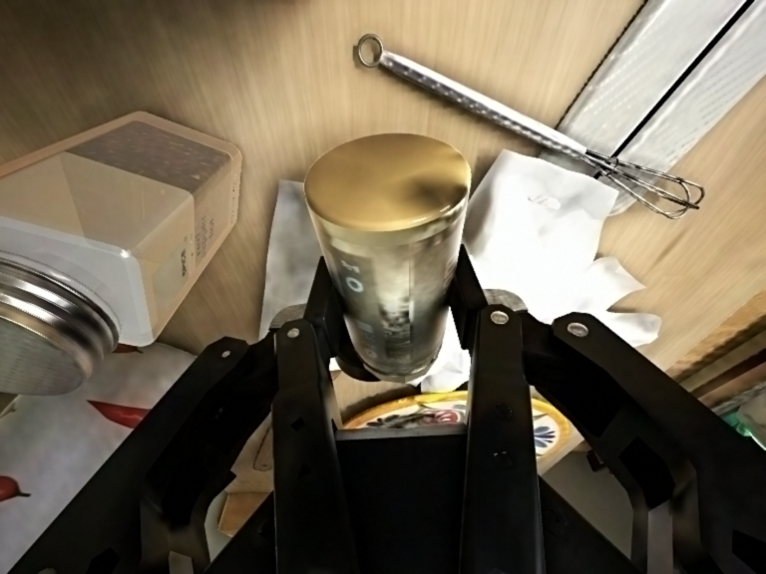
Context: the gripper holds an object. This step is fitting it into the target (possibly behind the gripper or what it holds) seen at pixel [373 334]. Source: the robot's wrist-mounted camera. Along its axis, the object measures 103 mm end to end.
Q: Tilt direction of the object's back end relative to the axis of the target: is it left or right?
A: left
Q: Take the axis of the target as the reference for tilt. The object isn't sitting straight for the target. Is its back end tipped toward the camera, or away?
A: Toward
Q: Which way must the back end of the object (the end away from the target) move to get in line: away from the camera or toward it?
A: Away from the camera
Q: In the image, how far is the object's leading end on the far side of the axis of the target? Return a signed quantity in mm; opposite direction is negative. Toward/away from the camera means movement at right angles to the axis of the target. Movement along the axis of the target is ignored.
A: -17
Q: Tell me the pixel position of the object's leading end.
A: (398, 343)
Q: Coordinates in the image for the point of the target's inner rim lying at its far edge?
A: (373, 309)
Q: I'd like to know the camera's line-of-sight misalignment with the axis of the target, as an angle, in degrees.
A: 42
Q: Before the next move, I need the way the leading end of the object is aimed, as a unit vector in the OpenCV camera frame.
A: [0.08, 0.62, 0.78]
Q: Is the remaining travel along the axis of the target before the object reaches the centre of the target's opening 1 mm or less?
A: no
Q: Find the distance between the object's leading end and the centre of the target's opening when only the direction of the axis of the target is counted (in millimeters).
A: 11
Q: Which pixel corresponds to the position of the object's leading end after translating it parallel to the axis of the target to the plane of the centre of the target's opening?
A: (397, 356)
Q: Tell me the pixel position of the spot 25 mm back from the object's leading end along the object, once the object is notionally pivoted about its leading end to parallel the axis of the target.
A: (399, 310)
